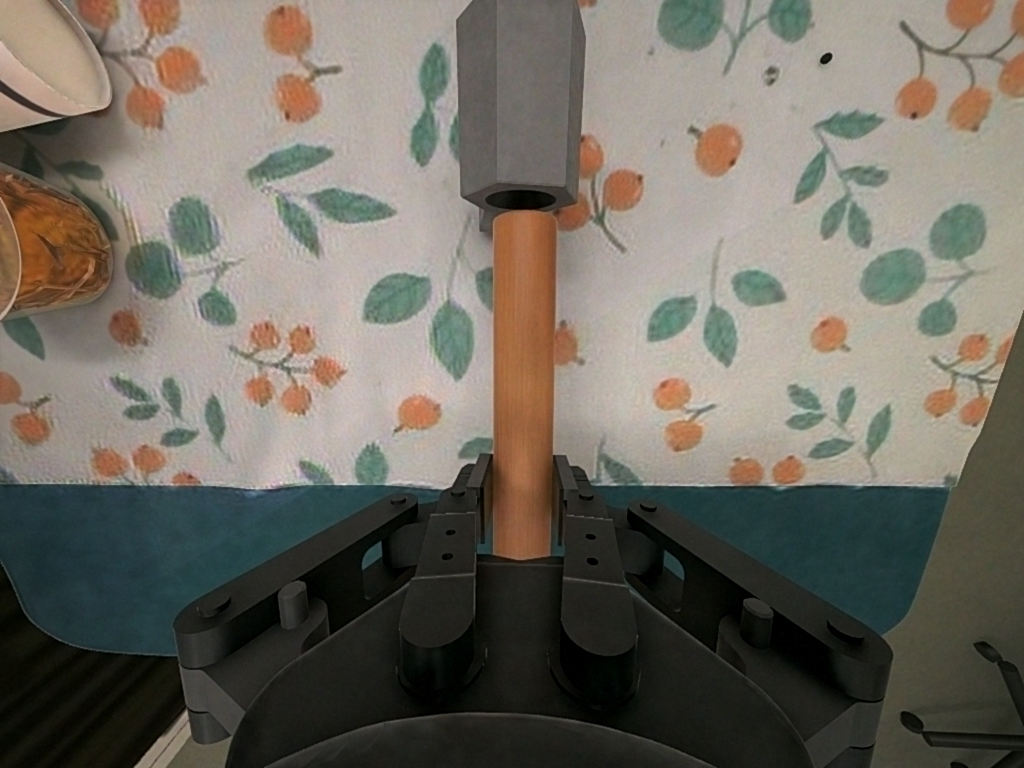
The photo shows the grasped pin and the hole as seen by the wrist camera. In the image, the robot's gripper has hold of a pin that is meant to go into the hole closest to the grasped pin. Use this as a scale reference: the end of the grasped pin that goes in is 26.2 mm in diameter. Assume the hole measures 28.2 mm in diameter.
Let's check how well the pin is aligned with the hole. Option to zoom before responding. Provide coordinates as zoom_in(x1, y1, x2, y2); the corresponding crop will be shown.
zoom_in(340, 170, 650, 480)
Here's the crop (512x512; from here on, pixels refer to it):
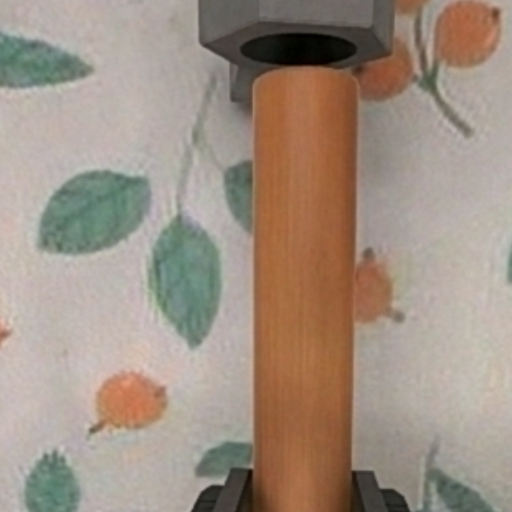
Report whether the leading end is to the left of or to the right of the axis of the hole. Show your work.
Leading end at [305, 83], hole at [298, 51]
Gap along the axis ≈ 6.7 mm
Pushed straight in, it lands at [306, 52]
Its miss has a component of 7.9 px to the right
Scale that way ≈ 4.26 px/mm
Offset = 7.9 / 4.26 = 1.9 mm
So: right
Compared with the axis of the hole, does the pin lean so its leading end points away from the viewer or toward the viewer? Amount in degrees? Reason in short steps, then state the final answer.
If it were straight, the pin would be seen about 78° from end-on
It's seen about 74° from end-on
Its back end leans 78 - 74 = 4° toward the viewer, so its leading end points away from the viewer
So: away, 4 degrees
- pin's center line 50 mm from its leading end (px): [303, 293]
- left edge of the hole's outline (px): [238, 50]
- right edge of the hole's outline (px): [358, 51]
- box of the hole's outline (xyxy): [239, 32, 357, 66]
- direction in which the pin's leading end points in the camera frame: [0.01, -0.99, -0.16]
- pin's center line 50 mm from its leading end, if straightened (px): [302, 292]
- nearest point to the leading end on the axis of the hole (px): [298, 82]
